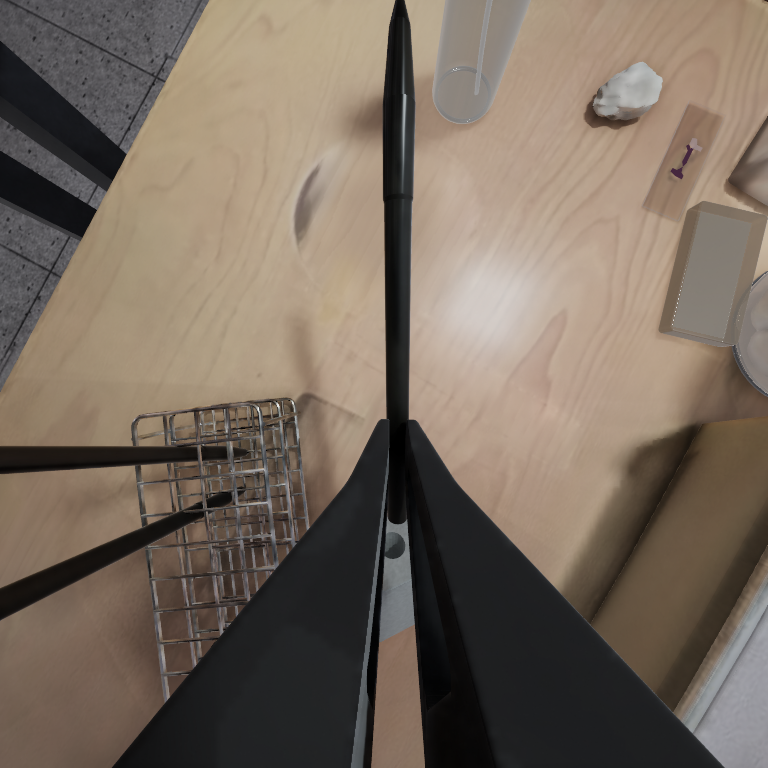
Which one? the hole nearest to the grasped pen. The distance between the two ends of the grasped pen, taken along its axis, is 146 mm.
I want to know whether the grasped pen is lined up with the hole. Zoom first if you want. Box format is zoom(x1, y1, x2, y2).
zoom(320, 440, 500, 620)
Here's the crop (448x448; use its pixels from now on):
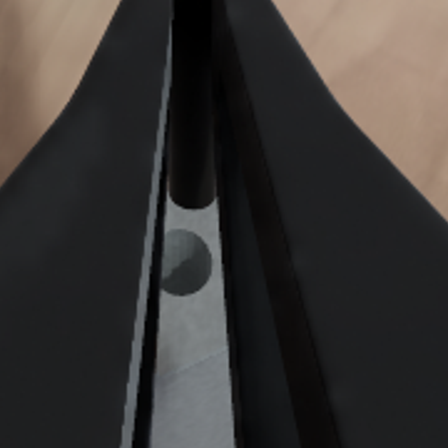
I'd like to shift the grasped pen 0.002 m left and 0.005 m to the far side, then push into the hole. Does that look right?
Not yet. Swing the grasped pen's rear end 14° to the near side, pivoting on its leading end. Then make that move, and slide it straight in.
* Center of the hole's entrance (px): (179, 261)
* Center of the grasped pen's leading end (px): (192, 193)
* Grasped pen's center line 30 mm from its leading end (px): (193, 19)
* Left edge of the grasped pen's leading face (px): (167, 192)
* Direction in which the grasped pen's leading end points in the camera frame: [0.01, 0.96, 0.29]
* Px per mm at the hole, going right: 5.6
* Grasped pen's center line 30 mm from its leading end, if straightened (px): (195, 53)
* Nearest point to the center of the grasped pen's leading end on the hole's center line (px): (180, 165)
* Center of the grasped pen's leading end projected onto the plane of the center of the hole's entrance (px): (190, 289)
